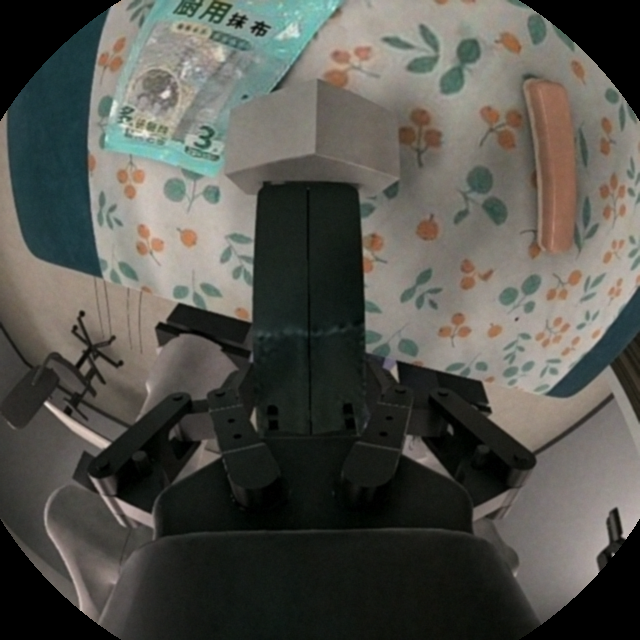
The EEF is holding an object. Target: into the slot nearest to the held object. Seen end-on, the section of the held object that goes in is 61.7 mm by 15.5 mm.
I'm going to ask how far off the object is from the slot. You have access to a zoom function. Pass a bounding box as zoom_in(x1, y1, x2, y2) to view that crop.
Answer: zoom_in(100, 90, 490, 480)
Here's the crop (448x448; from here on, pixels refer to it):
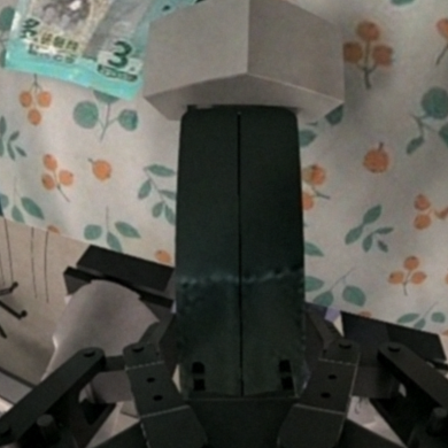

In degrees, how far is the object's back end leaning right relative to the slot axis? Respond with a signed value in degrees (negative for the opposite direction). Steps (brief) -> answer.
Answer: Leading end at (239, 114)
50 mm back along its center line: (239, 199)
If it were straight, that would be at (237, 202)
The difference has a component of 1.7 px right
At about 1.88 px/mm, that's 1.7 / 1.88 = 0.9 mm
Its back end leans asin(0.9 / 50) = 1° that way, so its leading end points left
So: 1

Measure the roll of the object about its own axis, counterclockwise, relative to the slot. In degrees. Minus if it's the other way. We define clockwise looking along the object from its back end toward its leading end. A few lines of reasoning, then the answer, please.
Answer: Across its leading end, its midline runs from (188, 116) to (289, 116)
Matched to the slot, that would run from (188, 115) to (289, 116)
So it's rolled about 1° counterclockwise
So: 1

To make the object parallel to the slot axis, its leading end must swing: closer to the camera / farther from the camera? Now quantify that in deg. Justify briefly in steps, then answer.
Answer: If it were straight, the object would be seen about 77° from end-on
It's seen about 59° from end-on
Its back end leans 77 - 59 = 18° closer to the camera, so its leading end points farther from the camera
So: closer, 18 deg

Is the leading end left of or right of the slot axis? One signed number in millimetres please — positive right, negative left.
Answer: -1.9

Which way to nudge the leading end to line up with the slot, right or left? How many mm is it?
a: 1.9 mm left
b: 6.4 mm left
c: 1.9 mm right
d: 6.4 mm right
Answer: c
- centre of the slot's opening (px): (242, 108)
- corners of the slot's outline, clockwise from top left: (181, 105), (304, 107), (297, 115), (186, 113)
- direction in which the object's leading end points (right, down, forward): [-0.01, -1.00, 0.04]
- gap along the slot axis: 3.7 mm
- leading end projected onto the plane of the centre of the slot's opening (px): (239, 108)
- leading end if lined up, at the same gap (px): (242, 114)
